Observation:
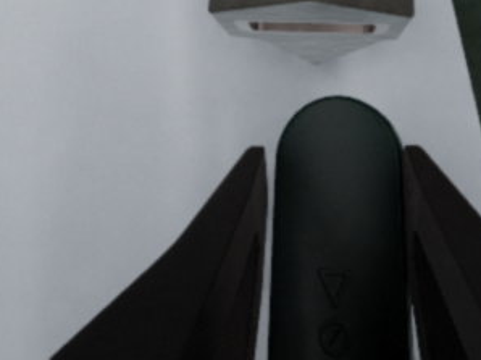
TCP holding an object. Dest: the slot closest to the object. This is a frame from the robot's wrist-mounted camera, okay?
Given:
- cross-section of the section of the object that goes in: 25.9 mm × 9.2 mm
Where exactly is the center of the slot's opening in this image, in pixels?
(312, 27)
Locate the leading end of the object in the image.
(340, 97)
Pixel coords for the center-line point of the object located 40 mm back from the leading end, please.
(340, 314)
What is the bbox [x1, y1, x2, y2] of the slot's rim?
[246, 21, 377, 33]
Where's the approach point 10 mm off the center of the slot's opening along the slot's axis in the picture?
(310, 75)
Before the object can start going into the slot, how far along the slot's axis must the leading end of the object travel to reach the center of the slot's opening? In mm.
14 mm
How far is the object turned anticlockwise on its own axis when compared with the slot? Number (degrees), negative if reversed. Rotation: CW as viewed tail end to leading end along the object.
+15.2
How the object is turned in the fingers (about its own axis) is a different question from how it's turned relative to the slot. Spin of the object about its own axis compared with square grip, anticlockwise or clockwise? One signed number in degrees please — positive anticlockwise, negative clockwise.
+14.8
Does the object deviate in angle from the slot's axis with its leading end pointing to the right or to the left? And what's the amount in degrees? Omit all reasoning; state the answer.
Left, 0.7°
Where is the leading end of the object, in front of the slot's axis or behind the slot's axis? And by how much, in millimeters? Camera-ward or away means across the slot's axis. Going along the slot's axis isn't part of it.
Behind, 5 mm
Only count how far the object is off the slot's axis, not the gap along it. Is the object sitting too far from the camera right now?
Yes
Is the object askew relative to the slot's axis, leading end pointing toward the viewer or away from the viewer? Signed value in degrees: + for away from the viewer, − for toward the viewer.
+1.6
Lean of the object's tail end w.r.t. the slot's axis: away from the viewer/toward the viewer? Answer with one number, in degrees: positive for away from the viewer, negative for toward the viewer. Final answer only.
-1.6
